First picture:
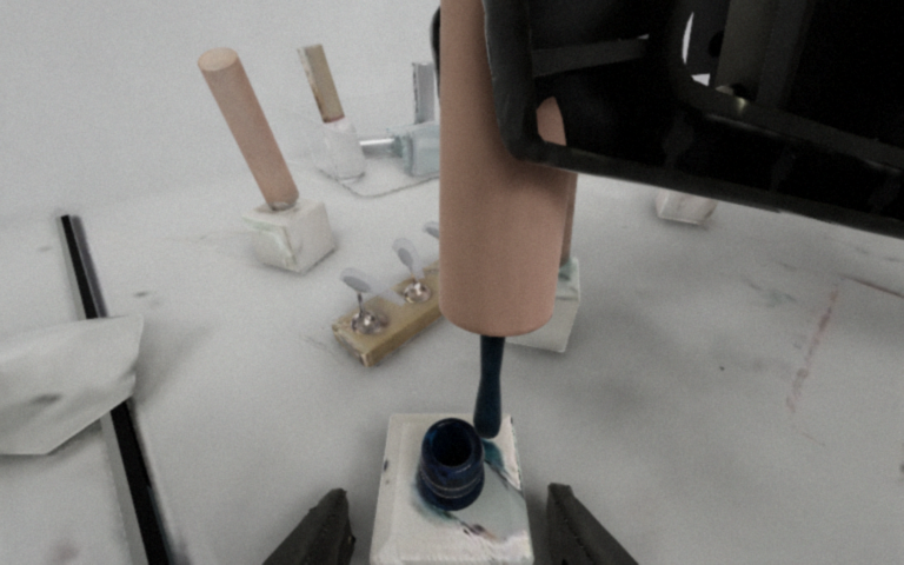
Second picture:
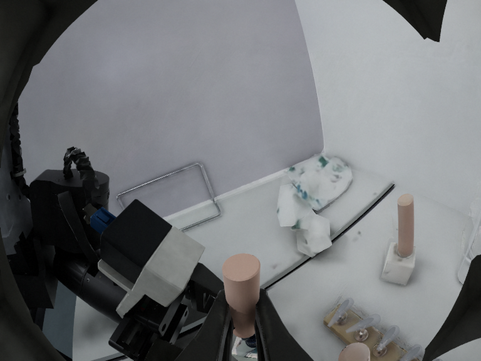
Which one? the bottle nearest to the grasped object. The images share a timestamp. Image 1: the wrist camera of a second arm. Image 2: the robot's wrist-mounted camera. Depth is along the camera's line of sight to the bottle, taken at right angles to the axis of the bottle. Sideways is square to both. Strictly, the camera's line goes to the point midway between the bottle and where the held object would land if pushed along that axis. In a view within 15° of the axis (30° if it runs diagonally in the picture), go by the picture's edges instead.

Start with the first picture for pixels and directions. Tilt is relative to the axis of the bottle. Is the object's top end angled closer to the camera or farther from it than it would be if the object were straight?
It's angled farther from the camera.
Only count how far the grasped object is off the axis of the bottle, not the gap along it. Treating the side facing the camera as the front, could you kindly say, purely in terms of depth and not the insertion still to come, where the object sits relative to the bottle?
In front of it
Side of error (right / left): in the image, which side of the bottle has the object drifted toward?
Right
